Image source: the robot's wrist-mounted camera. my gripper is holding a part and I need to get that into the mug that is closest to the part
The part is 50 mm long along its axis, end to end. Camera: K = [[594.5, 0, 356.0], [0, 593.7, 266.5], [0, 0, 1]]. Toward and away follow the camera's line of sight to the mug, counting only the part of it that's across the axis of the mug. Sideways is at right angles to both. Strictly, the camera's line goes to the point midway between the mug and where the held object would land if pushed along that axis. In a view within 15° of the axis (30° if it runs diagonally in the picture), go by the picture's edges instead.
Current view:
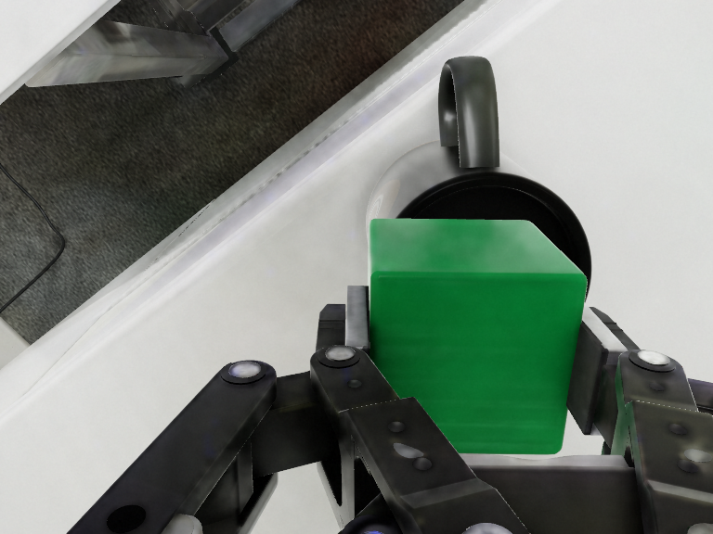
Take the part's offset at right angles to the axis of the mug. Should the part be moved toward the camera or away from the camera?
away from the camera
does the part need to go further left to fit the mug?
no
